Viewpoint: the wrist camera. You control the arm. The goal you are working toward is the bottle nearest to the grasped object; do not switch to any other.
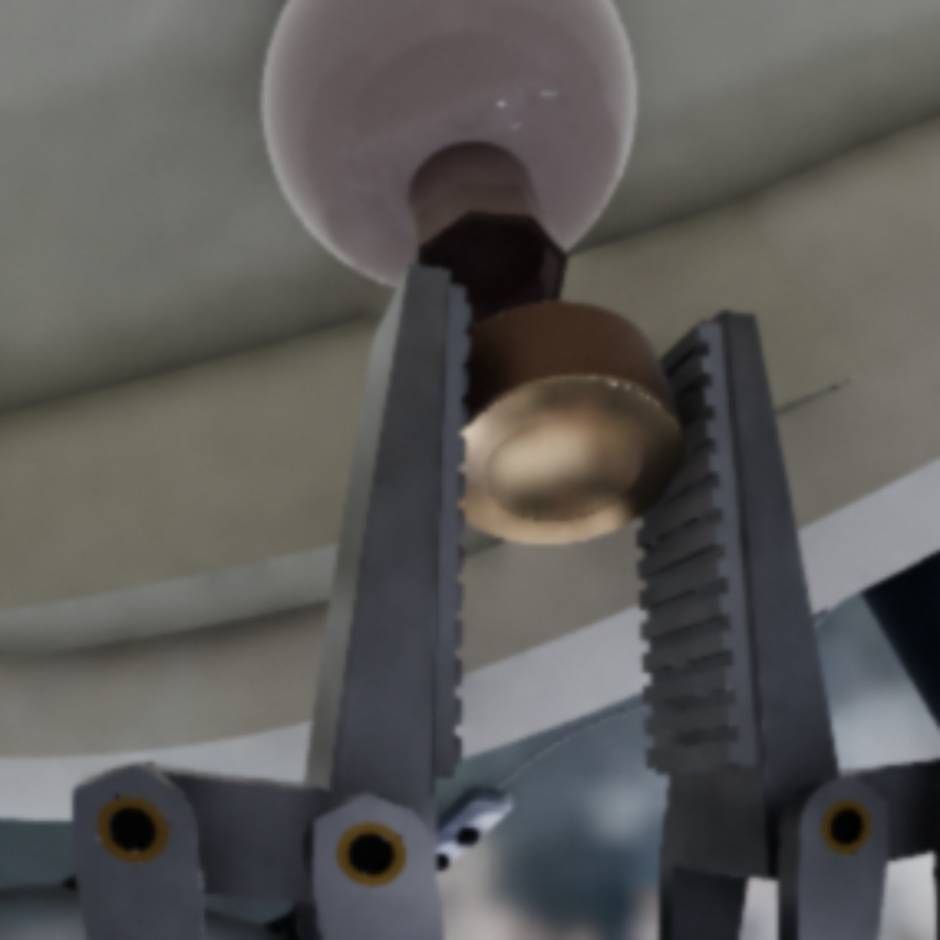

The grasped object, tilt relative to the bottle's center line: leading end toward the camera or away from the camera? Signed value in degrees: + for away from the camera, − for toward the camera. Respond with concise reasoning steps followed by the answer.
If it were straight, the grasped object would be seen about 38° from end-on
It's seen about 44° from end-on
Its tail end leans 44 - 38 = 6° away from the camera, so its leading end points toward the camera
Final answer: -6

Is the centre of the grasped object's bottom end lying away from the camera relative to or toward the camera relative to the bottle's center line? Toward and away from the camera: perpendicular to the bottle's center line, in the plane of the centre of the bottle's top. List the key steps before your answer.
Leading end at [547, 388], bottle at [490, 279]
Gap along the axis ≈ 26.8 mm
Pushed straight on, it lands at [516, 281]
Its miss has a component of 7.9 px away from the camera
Scale that way ≈ 5.69 px/mm
Offset = 7.9 / 5.69 = 1.4 mm
Final answer: Away
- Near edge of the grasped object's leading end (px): [524, 302]
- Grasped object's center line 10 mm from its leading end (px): [559, 443]
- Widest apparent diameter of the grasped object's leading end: 230 px
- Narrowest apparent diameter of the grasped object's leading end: 164 px
